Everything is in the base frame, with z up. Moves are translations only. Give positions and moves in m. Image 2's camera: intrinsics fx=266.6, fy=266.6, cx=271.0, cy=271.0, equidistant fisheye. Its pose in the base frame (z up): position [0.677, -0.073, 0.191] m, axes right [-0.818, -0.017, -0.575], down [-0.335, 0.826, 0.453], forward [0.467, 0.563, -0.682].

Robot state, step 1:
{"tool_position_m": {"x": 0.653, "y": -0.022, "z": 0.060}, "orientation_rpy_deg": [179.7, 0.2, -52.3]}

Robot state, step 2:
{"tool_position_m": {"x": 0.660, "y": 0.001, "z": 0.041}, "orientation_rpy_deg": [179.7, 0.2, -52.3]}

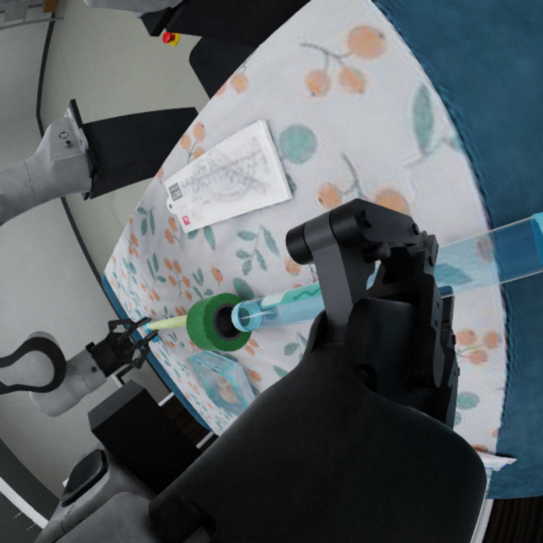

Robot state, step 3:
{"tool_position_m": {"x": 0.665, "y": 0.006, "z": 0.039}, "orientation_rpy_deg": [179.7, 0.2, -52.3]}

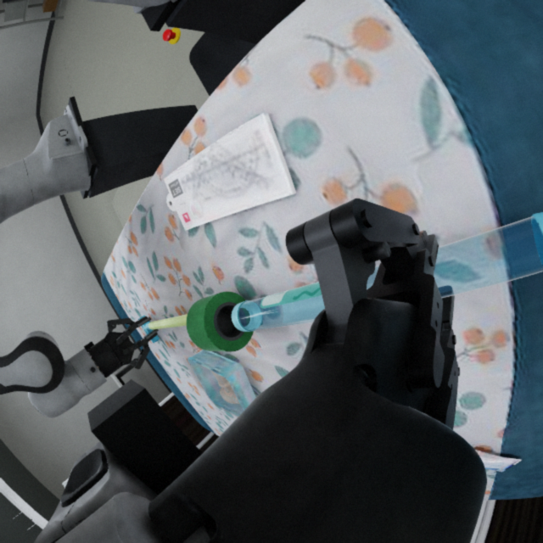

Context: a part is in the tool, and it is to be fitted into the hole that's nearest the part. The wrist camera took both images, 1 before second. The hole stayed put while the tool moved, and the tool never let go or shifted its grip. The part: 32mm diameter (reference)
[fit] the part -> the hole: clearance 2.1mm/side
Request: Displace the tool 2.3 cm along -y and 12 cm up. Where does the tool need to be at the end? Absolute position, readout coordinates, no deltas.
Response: {"x": 0.665, "y": -0.017, "z": 0.159}
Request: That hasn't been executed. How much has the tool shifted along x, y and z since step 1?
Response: {"x": 0.012, "y": 0.028, "z": -0.021}
